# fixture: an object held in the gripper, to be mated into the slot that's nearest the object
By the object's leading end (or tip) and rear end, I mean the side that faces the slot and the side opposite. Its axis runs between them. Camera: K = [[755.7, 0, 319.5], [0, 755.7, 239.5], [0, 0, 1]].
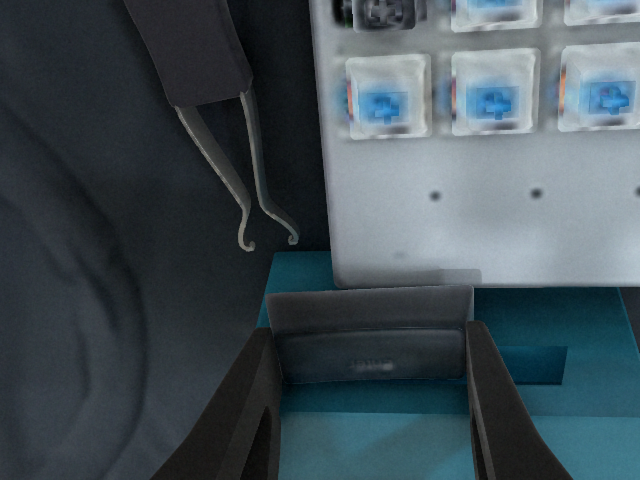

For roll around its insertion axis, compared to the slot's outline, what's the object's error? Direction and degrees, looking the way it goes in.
Counterclockwise 2°

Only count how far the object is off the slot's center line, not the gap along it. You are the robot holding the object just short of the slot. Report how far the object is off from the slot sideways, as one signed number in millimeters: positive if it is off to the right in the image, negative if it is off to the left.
-18.5 mm

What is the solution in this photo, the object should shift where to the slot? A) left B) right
B

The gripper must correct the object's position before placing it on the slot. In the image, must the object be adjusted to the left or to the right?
To the right

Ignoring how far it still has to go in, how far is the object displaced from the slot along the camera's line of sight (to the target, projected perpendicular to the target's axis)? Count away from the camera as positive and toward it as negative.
-2.2 mm

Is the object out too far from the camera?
No

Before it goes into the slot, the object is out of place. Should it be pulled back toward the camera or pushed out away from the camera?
Pushed out
